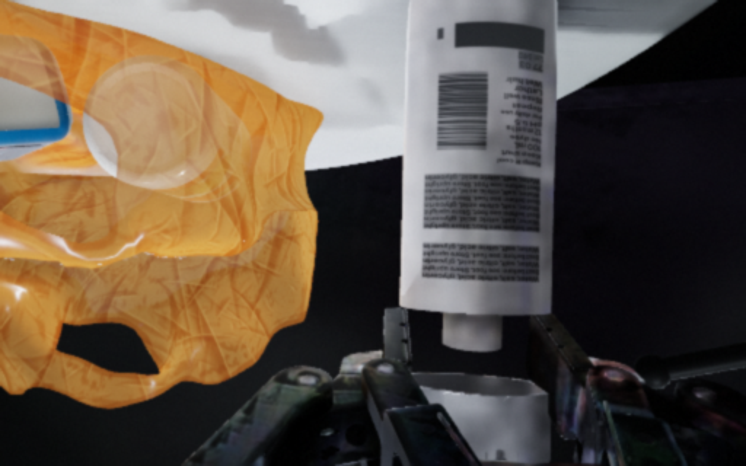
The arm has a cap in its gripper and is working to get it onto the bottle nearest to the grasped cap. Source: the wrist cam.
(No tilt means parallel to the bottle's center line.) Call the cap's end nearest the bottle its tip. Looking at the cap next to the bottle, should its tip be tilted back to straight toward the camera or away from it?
Its tip should be tilted back toward the camera.
